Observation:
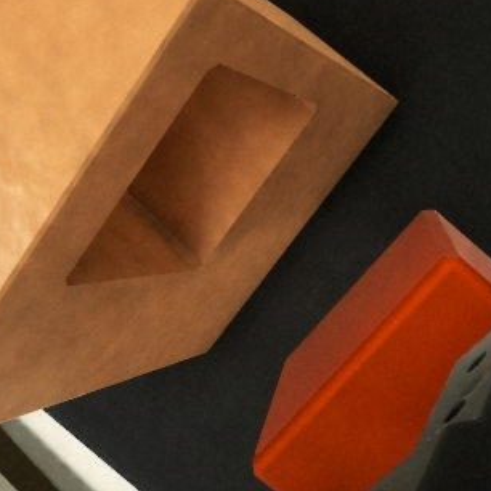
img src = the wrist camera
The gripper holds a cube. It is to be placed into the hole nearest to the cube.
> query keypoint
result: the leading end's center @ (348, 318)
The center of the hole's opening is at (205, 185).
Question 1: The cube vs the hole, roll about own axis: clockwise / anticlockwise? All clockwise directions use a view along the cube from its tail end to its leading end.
clockwise
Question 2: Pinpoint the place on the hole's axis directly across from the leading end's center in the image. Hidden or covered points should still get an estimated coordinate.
(350, 318)
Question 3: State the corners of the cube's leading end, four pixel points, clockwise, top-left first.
(426, 204), (449, 251), (245, 470), (282, 362)
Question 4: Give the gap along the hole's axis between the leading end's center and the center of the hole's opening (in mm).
41.3 mm
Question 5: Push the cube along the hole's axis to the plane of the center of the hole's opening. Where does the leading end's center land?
(201, 183)
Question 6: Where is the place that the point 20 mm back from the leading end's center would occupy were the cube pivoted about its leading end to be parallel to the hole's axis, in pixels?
(428, 391)
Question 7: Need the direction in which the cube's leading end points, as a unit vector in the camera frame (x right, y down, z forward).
[-0.76, -0.65, -0.07]
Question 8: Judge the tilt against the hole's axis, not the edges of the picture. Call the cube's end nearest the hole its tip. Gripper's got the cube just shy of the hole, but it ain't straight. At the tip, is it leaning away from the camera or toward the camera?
Toward
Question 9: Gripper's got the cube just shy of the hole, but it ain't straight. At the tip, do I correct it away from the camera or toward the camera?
Away
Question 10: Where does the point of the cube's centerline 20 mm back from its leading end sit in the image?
(426, 385)
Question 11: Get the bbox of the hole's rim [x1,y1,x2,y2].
[60, 60, 319, 287]
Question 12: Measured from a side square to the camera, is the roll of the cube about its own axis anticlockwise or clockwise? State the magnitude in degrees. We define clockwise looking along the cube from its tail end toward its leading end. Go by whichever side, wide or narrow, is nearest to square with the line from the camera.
anticlockwise, 15 degrees
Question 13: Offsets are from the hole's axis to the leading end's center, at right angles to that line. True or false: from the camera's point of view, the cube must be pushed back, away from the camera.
True
